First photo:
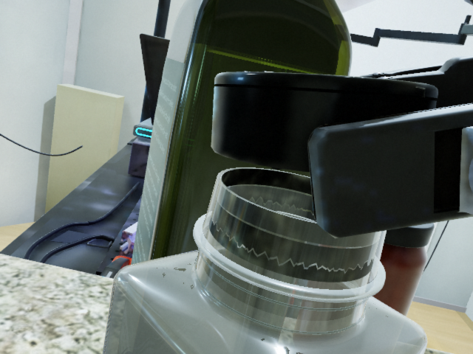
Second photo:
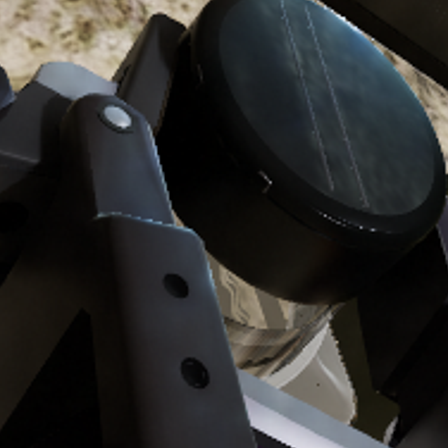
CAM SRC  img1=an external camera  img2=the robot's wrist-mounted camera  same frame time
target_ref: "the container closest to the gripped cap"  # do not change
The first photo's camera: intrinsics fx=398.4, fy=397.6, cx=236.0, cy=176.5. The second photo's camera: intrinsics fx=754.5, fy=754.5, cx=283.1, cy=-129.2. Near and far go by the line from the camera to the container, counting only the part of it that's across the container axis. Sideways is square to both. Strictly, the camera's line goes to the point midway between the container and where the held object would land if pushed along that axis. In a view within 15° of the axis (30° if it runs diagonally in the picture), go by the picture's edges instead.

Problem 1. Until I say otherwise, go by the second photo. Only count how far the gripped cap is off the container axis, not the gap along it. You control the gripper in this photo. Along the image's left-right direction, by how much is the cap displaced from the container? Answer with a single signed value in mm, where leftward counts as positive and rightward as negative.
+3.4 mm
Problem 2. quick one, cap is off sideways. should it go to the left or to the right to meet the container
to the right
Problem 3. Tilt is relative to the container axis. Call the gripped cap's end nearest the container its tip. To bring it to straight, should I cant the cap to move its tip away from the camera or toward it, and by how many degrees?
Tip away from the camera, 9°
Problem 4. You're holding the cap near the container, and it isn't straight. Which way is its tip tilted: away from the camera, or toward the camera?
toward
